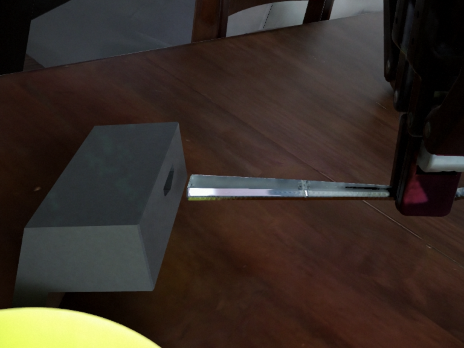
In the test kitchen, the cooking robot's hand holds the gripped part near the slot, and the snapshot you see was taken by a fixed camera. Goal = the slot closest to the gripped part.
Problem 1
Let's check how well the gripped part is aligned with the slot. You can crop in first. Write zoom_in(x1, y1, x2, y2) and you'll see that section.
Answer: zoom_in(150, 90, 370, 310)
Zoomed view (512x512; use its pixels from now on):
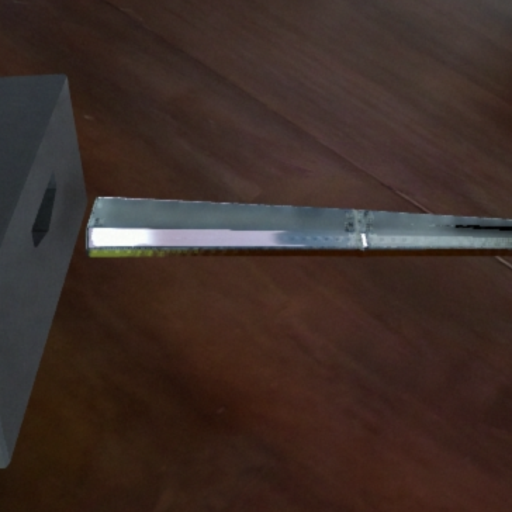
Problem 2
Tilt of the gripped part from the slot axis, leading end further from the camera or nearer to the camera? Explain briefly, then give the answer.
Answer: If it were straight, the gripped part would be seen about 78° from end-on
It's seen about 83° from end-on
Its tail end leans 83 - 78 = 5° further from the camera, so its leading end points nearer to the camera
Answer: nearer
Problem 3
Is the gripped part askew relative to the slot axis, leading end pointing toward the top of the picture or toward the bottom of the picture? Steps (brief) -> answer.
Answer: Leading end at [86, 229]
50 mm back along its center line: [359, 232]
If it were straight, that would be at [360, 219]
The difference has a component of 13.3 px toward the bottom of the picture
At about 5.54 px/mm, that's 13.3 / 5.54 = 2.4 mm
Its tail end leans asin(2.4 / 50) = 3° that way, so its leading end points toward the top of the picture
Answer: up
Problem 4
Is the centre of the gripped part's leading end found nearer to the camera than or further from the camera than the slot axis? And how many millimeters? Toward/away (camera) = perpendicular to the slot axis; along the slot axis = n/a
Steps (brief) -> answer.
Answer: Leading end at [86, 229], slot at [45, 214]
Gap along the axis ≈ 7.8 mm
Pushed straight in, it lands at [45, 230]
Its miss has a component of 1.2 px nearer to the camera
Scale that way ≈ 1.31 px/mm
Offset = 1.2 / 1.31 = 0.9 mm
Answer: 0.9 mm nearer
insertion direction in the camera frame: [-0.99, 0.04, 0.12]
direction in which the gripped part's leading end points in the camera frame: [-1.00, -0.01, 0.04]
